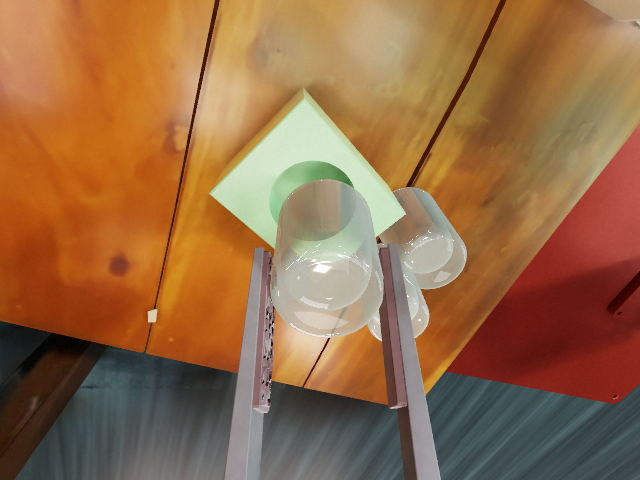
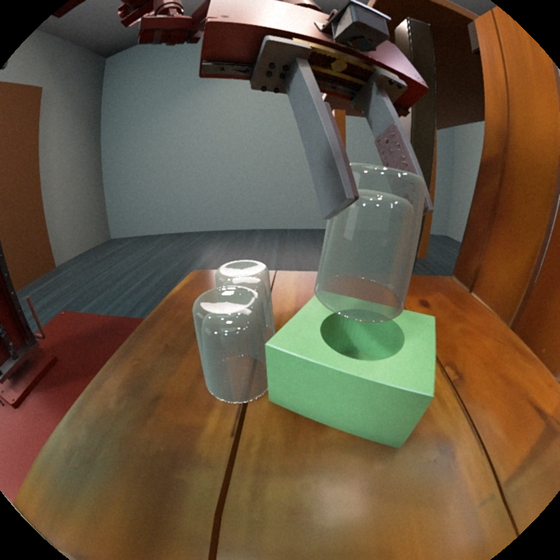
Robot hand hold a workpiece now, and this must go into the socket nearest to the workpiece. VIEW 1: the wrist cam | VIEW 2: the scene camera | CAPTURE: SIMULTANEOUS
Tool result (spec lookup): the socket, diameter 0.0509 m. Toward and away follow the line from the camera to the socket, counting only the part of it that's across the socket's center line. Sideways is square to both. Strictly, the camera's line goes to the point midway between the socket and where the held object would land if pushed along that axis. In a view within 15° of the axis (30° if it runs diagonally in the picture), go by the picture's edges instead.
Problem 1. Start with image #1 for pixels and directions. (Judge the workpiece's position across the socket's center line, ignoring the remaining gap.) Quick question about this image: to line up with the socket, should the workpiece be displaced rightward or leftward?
It should be displaced leftward.
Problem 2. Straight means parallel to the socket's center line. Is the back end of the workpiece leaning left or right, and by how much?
Left, 3°
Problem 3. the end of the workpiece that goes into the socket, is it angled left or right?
right
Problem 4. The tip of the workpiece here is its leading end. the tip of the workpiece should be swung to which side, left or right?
left
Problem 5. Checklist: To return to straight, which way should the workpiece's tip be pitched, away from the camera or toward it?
The tip should be pitched 4° toward the camera.
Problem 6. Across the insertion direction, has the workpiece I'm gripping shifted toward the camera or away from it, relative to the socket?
It has shifted away from the camera.
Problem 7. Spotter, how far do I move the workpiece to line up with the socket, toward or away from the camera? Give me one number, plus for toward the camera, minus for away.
+2.6 mm
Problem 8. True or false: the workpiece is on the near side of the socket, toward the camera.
False
